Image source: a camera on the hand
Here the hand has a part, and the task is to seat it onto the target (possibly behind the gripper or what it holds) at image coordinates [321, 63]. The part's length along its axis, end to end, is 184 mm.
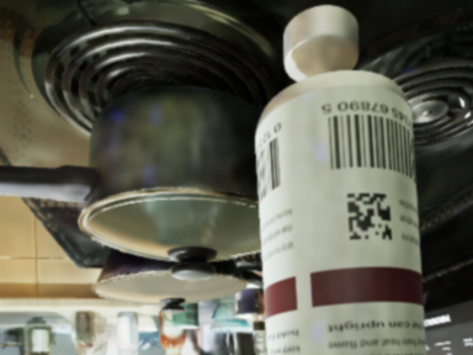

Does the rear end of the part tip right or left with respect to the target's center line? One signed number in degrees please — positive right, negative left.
1
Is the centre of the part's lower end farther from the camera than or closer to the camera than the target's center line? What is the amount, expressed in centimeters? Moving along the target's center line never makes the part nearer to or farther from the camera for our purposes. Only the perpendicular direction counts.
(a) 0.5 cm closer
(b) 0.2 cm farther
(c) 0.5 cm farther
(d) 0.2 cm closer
d
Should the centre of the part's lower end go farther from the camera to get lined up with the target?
yes
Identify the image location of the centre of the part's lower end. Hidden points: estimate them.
(330, 118)
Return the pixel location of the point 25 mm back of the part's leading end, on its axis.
(334, 190)
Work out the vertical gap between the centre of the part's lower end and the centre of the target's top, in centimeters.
2.1
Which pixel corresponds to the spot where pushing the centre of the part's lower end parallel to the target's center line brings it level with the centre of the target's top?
(328, 58)
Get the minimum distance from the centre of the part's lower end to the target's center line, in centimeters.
0.3
